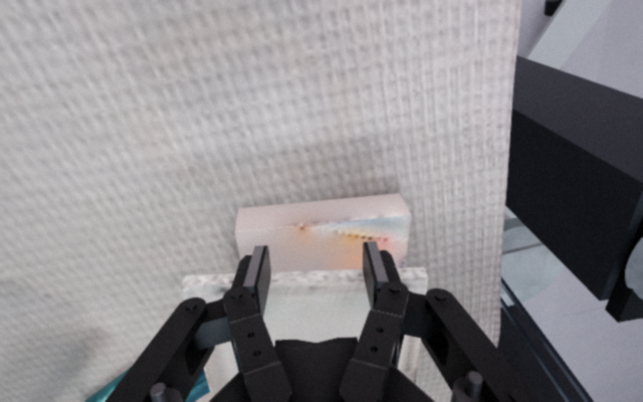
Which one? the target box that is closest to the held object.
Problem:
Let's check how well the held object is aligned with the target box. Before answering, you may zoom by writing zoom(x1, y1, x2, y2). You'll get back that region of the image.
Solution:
zoom(170, 52, 520, 402)
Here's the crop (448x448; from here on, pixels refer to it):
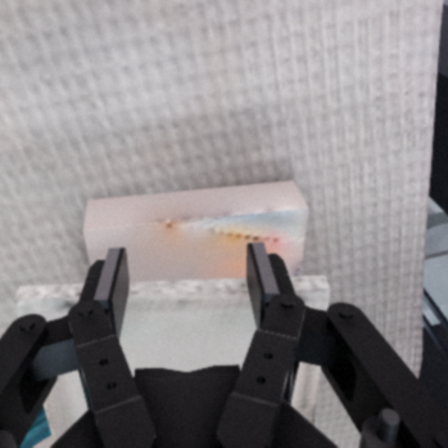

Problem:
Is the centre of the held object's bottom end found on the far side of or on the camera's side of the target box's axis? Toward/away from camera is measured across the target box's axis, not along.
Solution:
far side

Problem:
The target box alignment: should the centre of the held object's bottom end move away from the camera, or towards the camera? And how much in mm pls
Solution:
3.4 mm towards

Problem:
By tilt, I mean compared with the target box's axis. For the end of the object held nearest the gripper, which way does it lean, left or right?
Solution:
left

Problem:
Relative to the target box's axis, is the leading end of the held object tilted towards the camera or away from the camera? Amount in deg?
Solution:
1.7° away

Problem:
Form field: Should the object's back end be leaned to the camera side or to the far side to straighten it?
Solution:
The back end should be leaned 1.7° to the far side.

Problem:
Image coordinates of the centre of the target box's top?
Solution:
(200, 284)

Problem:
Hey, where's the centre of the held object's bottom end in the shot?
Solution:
(179, 355)

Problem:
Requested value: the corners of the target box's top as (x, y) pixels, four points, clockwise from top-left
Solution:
(81, 228), (309, 207), (296, 329), (106, 350)

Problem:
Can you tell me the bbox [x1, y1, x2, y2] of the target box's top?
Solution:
[81, 207, 309, 350]

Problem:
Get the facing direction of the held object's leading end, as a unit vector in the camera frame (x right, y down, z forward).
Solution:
[-0.02, -0.51, 0.86]

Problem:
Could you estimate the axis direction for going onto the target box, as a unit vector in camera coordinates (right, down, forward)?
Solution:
[-0.10, -0.53, 0.84]

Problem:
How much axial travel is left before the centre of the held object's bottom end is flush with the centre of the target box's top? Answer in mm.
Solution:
44.8 mm

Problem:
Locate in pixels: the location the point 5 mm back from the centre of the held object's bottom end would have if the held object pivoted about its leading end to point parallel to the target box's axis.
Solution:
(180, 363)

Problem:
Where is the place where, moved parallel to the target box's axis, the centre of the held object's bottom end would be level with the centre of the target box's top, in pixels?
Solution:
(173, 292)
